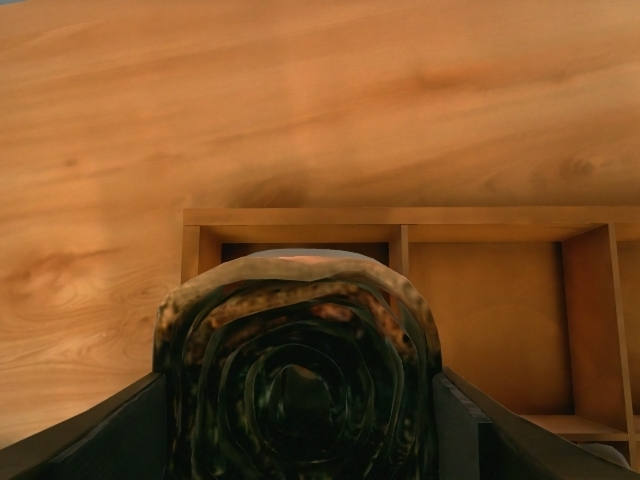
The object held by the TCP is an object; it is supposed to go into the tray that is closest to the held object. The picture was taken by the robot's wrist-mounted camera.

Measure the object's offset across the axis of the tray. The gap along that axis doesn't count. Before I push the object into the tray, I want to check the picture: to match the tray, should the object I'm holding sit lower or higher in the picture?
higher

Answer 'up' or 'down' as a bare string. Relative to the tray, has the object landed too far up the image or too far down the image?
down

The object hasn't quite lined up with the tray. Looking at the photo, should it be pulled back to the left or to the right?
It should be pulled back to the left.

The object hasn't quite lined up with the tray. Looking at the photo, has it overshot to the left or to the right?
It has overshot to the right.

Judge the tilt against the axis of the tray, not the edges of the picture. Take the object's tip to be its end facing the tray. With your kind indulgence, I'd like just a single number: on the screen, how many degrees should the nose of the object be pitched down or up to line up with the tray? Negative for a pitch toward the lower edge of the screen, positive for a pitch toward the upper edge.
-13°

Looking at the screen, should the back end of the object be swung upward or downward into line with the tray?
upward

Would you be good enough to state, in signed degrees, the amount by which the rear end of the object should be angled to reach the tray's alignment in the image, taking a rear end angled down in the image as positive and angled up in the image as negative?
-13°
